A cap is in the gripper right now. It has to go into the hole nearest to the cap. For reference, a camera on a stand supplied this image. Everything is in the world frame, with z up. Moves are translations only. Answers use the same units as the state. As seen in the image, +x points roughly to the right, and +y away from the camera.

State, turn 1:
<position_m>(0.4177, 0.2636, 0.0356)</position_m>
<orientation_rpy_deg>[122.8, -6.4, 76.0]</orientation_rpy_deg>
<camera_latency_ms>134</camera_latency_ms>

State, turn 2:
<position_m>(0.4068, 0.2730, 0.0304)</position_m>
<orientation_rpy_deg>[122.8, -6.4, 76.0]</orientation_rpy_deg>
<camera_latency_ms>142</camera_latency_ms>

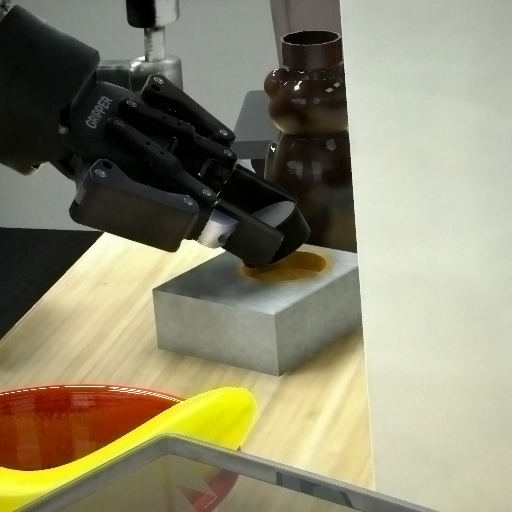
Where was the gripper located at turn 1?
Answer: (0.4177, 0.2636, 0.0356)

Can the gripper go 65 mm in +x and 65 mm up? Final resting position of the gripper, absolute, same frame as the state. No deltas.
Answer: (0.4718, 0.2730, 0.0954)
